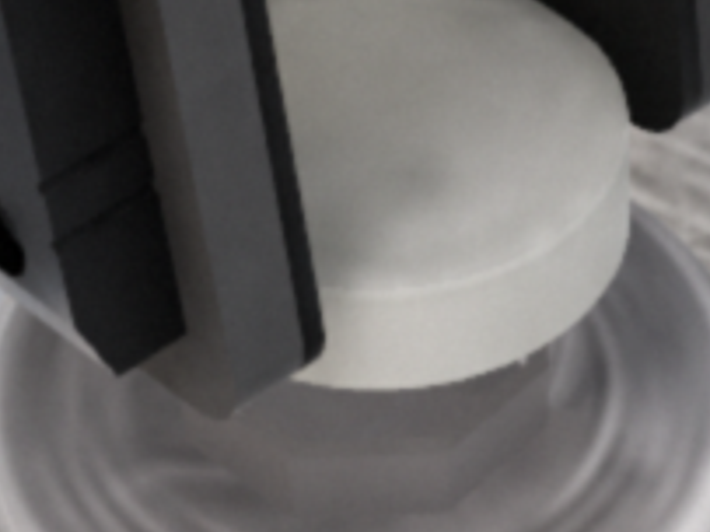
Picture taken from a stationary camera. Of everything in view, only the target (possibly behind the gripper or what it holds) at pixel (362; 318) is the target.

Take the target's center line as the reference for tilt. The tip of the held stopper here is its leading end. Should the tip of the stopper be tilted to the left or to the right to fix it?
The tip should be tilted to the left.

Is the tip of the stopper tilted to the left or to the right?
The tip is tilted to the right.

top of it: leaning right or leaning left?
left

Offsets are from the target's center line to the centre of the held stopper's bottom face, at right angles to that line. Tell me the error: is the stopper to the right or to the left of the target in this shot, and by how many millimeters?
To the right, 1.8 millimeters

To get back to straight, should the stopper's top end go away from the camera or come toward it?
Toward

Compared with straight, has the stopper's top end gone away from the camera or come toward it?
Away

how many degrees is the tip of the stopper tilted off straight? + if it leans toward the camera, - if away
+2°

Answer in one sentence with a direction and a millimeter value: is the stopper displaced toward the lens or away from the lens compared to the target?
It is displaced 2.0 mm away from the lens.
